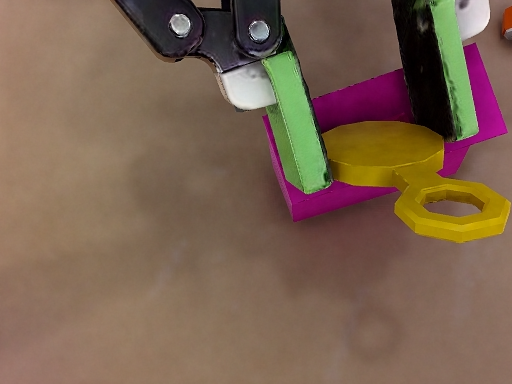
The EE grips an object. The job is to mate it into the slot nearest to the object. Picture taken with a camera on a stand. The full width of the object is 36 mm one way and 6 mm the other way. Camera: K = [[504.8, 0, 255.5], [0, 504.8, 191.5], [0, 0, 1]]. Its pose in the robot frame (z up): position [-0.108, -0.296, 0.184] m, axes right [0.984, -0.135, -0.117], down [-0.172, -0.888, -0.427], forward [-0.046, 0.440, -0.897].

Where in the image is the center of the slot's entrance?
(356, 139)
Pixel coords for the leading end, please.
(353, 131)
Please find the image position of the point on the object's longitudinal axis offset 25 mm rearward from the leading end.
(388, 159)
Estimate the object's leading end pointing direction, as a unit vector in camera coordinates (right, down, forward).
[-0.23, -0.41, 0.88]
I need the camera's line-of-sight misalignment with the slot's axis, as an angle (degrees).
10
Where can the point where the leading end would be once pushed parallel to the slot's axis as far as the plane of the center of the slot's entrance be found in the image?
(351, 133)
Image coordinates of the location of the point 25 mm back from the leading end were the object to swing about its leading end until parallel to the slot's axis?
(365, 118)
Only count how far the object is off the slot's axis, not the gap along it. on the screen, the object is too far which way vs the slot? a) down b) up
b
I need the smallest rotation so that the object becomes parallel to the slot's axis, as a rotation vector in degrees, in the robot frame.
[-29, -11, -5]
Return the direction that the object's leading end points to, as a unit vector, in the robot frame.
[-0.19, 0.79, -0.59]
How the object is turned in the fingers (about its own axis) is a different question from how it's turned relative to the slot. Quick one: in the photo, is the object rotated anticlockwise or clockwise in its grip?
It's rotated clockwise in its grip.
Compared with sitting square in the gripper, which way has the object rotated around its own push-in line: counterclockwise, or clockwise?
It has rotated clockwise, by 10 degrees.
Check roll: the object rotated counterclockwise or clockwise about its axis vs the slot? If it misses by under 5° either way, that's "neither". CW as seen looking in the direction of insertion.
clockwise
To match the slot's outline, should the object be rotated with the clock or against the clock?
against
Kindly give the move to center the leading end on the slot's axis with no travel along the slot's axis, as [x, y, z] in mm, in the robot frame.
[1.1, -2.0, -0.9]
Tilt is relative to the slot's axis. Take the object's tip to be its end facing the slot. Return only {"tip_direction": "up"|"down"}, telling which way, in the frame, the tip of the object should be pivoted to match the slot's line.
{"tip_direction": "down"}
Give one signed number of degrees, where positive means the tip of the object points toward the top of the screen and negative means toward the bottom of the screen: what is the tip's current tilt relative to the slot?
26
